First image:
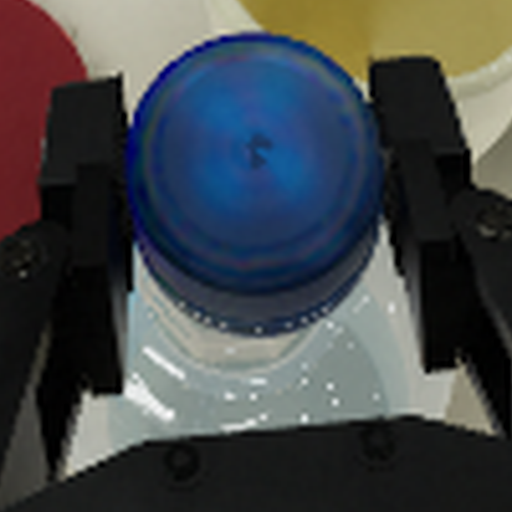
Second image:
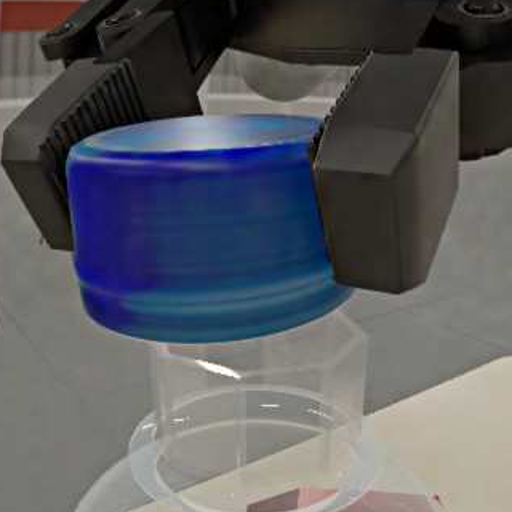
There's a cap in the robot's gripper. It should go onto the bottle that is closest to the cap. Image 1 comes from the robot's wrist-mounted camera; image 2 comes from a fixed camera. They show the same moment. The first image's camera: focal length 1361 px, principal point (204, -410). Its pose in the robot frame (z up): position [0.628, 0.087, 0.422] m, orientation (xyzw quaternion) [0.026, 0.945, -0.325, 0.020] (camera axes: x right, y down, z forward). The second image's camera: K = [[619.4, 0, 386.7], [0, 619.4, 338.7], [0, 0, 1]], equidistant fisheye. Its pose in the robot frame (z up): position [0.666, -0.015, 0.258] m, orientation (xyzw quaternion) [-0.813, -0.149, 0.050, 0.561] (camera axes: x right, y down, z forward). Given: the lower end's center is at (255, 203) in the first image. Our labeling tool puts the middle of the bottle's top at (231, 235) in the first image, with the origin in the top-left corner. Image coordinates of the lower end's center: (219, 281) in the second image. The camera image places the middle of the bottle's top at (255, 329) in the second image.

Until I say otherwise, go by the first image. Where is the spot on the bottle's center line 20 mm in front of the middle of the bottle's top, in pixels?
(224, 195)
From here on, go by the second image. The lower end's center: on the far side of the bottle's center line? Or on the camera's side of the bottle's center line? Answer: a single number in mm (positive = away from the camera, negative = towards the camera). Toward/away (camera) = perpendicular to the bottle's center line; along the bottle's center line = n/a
-0.3
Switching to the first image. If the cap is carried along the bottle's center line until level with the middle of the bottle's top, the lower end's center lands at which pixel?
(256, 214)
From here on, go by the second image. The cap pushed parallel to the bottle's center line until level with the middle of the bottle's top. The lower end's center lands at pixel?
(220, 330)
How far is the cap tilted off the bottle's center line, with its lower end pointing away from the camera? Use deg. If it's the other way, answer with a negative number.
5
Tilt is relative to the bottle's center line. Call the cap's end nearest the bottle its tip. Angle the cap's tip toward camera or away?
toward
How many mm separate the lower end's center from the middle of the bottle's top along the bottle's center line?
5.9 mm
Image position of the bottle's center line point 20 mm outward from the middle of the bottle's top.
(260, 155)
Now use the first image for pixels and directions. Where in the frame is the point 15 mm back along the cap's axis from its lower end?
(253, 156)
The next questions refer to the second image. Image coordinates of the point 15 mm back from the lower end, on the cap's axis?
(212, 148)
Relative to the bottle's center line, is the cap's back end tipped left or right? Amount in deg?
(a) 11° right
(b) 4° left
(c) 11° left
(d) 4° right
b
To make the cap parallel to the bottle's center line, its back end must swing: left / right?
Right
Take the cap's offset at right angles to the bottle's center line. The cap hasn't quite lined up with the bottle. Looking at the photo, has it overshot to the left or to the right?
It has overshot to the left.
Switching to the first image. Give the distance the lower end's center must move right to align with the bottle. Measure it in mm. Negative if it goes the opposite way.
-3.3
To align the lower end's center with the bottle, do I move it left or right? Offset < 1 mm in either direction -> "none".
Left
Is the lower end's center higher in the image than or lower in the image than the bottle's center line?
Higher
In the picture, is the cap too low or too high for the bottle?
It's too high in the picture.
